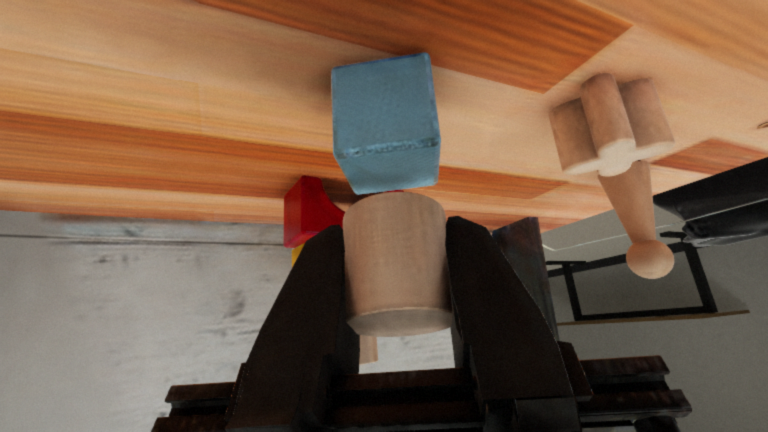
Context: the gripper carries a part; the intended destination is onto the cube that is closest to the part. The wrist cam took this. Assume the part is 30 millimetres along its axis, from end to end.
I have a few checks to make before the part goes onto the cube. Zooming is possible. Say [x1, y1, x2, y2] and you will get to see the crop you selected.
[230, 60, 550, 380]
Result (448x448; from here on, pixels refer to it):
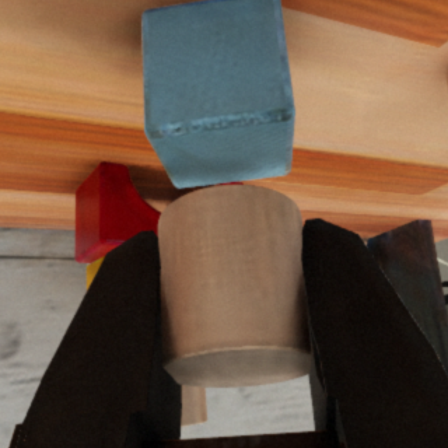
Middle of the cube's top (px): (226, 158)
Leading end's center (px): (229, 221)
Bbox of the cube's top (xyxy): [141, 115, 296, 191]
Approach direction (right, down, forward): [-0.08, -0.95, 0.30]
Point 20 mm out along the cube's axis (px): (234, 249)
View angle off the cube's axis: 66°
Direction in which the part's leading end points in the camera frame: [-0.05, -0.87, 0.49]
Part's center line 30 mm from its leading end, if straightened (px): (243, 374)
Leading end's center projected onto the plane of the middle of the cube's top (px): (223, 158)

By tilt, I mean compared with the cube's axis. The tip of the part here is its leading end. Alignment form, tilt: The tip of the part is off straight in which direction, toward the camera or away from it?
The tip is off straight by 12° away from the camera.

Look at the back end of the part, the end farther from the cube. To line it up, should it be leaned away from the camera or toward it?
Away

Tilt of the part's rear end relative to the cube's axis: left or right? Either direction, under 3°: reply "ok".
ok

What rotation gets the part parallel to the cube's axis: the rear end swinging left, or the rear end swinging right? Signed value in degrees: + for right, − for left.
1
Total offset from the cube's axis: 0.7 mm
